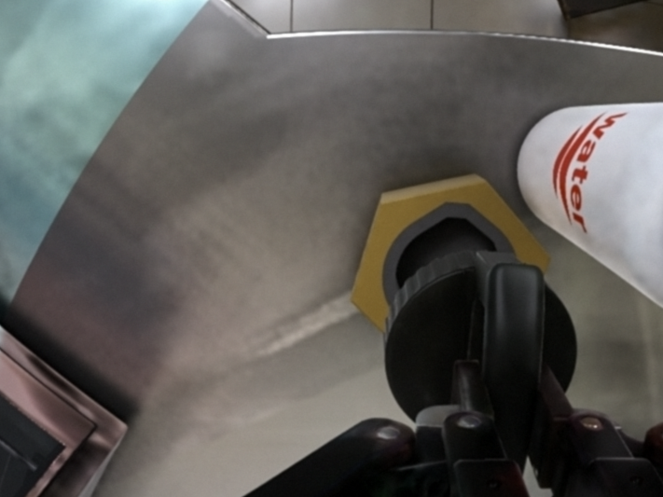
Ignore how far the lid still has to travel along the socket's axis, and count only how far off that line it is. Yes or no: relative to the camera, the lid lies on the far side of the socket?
No
